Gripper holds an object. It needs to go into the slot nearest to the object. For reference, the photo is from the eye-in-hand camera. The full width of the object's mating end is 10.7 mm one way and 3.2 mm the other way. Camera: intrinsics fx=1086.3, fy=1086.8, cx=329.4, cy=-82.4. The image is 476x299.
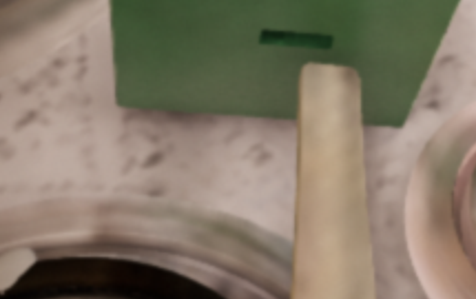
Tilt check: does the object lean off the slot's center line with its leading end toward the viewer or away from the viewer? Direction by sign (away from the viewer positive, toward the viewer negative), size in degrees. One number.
8
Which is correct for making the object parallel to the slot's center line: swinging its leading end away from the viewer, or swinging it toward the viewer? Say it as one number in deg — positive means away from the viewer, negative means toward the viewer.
-8
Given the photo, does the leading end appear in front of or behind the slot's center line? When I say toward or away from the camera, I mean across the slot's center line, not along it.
Behind
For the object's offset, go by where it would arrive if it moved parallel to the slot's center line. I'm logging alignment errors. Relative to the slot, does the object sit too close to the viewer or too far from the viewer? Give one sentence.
It sits too far from the viewer.
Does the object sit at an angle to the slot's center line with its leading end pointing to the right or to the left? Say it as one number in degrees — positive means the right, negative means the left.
0
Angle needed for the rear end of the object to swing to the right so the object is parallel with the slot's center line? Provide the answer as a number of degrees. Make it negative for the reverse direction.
0
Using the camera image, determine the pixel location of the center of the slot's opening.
(296, 39)
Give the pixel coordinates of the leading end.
(329, 70)
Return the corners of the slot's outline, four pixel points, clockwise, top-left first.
(261, 29), (334, 35), (330, 49), (258, 43)
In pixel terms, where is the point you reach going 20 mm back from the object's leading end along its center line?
(327, 171)
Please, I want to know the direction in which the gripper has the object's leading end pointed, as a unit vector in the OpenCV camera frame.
[0.01, -0.73, 0.68]
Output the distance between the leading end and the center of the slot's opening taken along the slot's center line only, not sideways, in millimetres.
2.2
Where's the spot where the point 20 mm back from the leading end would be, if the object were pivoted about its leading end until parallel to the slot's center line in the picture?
(326, 178)
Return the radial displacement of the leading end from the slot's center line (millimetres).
8.9
